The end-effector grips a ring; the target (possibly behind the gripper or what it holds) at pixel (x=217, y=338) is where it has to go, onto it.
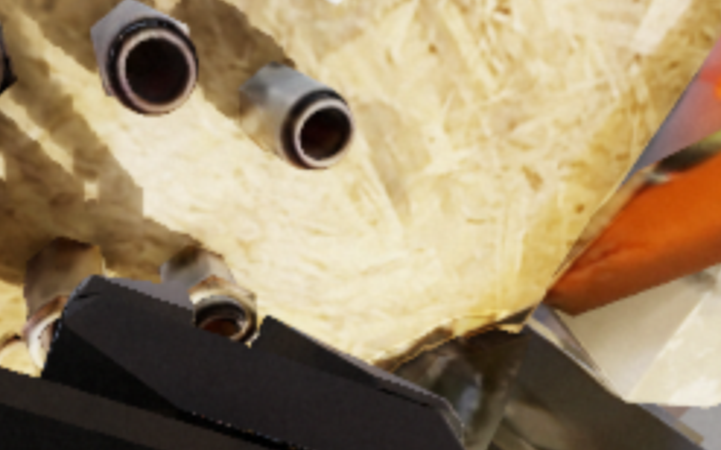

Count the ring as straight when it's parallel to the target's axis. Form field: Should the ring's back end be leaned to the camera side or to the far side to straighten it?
The back end should be leaned 6.4° to the far side.
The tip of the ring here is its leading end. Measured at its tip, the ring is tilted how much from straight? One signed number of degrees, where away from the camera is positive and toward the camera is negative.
+6.4°
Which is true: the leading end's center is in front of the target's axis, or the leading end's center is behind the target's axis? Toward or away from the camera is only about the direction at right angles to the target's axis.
In front
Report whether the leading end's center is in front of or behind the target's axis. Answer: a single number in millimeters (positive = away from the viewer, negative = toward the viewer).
-11.8
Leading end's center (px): (217, 314)
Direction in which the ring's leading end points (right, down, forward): [-0.01, -0.47, 0.88]
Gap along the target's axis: 3.8 mm
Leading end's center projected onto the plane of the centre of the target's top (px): (214, 308)
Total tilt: 15.4°
